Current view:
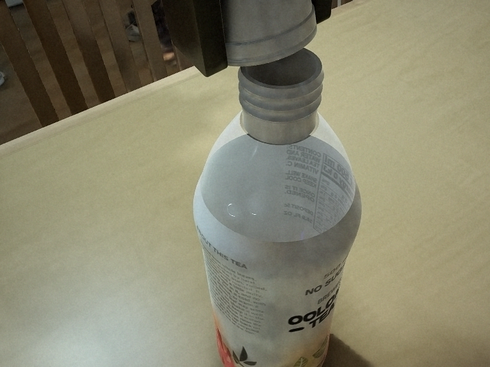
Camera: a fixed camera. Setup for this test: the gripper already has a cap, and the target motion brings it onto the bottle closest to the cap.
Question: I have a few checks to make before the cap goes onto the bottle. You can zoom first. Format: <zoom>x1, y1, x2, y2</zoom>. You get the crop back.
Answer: <zoom>130, 0, 320, 190</zoom>
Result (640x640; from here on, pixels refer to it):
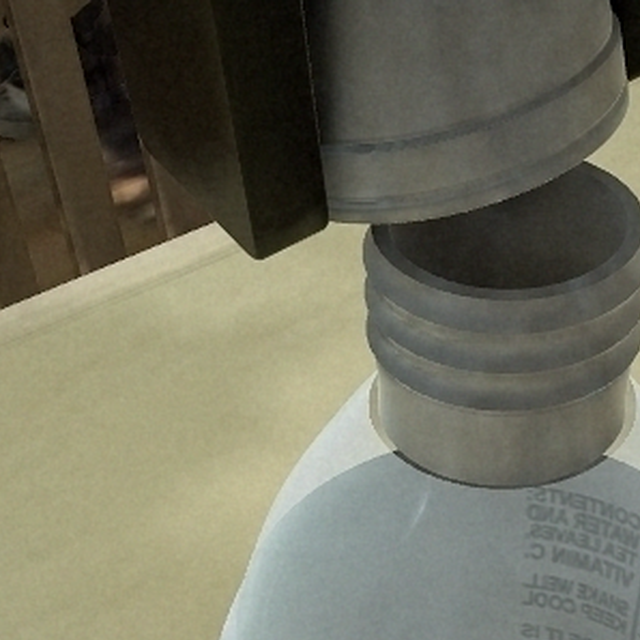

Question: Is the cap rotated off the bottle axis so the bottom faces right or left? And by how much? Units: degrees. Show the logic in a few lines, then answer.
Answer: Bottom at [443, 134]
10 mm back along its center line: [419, 22]
If it were straight, that would be at [443, 24]
The difference has a component of 24.0 px left
At about 11.94 px/mm, that's 24.0 / 11.94 = 2.0 mm
Its top leans asin(2.0 / 10) = 12° that way, so its bottom points right
Answer: right, 12°

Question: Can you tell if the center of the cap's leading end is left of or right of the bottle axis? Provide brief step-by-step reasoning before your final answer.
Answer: Bottom at [443, 134], bottle at [507, 219]
Gap along the axis ≈ 7.7 mm
Pushed straight on, it lands at [443, 210]
Its miss has a component of 64.0 px left
Scale that way ≈ 10.95 px/mm
Offset = 64.0 / 10.95 = 5.8 mm
Answer: left

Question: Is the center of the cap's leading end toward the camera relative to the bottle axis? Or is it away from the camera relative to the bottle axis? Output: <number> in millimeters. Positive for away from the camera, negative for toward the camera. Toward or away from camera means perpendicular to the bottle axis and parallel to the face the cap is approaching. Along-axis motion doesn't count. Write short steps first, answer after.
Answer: Bottom at [443, 134], bottle at [507, 219]
Gap along the axis ≈ 7.7 mm
Pushed straight on, it lands at [443, 210]
Its miss has a component of 8.6 px away from the camera
Scale that way ≈ 6.04 px/mm
Offset = 8.6 / 6.04 = 1.4 mm
Answer: 1.4

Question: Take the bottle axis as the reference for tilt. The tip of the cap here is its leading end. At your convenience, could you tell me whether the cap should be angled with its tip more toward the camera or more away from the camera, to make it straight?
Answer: Away
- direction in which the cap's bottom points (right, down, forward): [0.22, 0.74, 0.63]
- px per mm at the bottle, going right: 11.0
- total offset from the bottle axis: 6.0 mm
